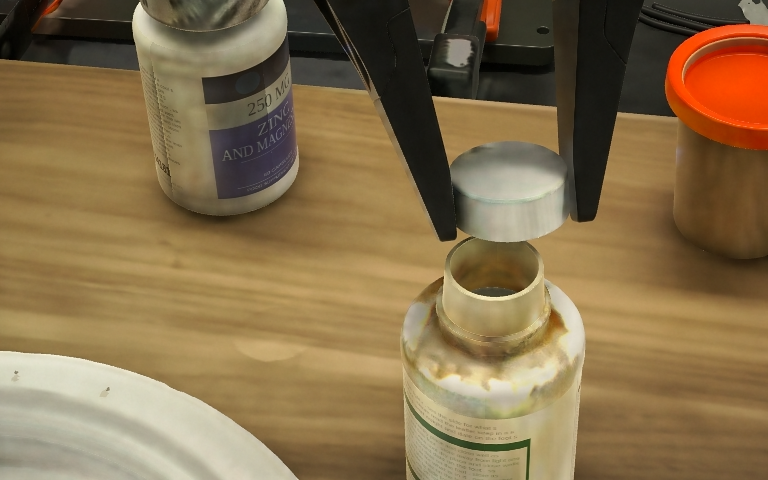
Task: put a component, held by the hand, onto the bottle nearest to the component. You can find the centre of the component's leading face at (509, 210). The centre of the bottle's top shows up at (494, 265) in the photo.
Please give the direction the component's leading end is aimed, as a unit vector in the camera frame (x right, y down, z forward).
[0.07, 0.83, 0.55]
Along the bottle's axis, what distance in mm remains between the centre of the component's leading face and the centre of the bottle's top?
3.7 mm
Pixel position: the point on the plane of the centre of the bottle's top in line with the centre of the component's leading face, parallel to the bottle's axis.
(508, 222)
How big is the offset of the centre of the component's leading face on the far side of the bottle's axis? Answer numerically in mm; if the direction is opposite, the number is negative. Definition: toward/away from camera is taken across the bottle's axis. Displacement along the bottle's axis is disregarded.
14.1
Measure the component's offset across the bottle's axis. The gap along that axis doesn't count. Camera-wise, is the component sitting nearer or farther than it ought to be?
farther
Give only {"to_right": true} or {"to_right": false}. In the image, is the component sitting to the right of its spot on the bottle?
{"to_right": true}
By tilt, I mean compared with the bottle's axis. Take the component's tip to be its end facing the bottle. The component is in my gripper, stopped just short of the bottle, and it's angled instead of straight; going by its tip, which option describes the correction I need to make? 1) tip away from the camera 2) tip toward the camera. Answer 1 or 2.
1
